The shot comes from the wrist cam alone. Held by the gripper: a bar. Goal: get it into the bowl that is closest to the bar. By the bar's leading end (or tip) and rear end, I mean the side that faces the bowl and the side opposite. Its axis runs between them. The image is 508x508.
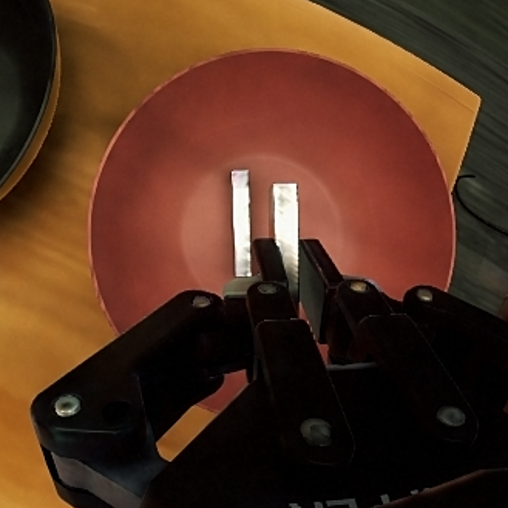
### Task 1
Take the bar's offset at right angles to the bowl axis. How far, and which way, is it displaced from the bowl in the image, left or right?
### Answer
5.6 mm left
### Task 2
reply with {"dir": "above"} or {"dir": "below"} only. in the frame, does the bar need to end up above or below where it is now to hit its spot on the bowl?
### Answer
{"dir": "above"}
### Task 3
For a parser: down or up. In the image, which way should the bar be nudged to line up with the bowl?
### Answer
up
